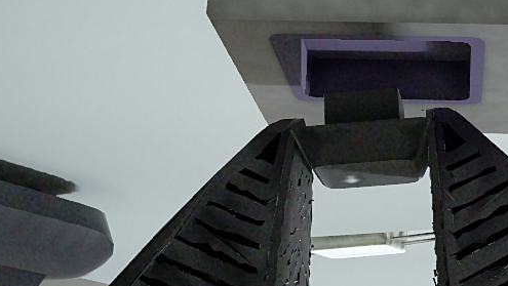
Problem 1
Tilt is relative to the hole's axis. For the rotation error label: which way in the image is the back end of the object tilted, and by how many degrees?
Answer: Right, 5.6°

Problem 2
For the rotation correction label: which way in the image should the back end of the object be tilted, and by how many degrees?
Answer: Left, 5.6°

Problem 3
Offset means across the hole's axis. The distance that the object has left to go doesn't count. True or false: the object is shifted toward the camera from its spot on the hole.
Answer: False

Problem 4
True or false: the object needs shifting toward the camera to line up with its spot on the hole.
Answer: True

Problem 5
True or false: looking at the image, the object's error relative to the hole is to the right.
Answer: False

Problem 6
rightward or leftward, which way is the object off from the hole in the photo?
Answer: leftward
